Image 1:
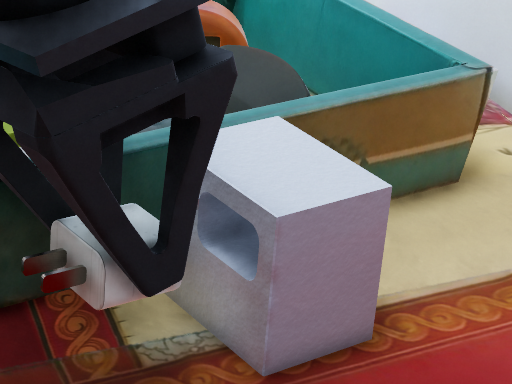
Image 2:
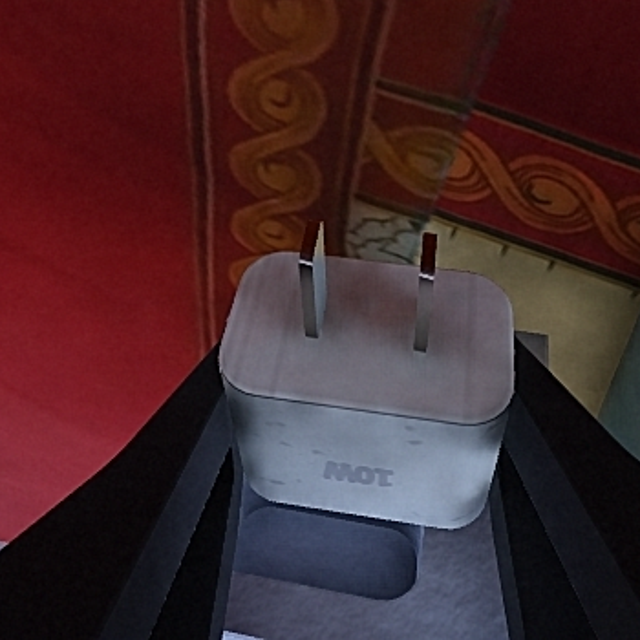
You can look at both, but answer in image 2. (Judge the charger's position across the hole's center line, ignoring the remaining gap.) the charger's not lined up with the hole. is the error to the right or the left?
to the right
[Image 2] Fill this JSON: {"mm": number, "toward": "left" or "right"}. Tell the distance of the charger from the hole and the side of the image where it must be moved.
{"mm": 8.1, "toward": "left"}
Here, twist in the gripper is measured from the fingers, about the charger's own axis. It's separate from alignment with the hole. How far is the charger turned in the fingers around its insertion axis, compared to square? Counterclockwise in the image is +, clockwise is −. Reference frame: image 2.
-7.7°
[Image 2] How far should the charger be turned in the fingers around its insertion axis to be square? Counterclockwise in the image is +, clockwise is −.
7.7°
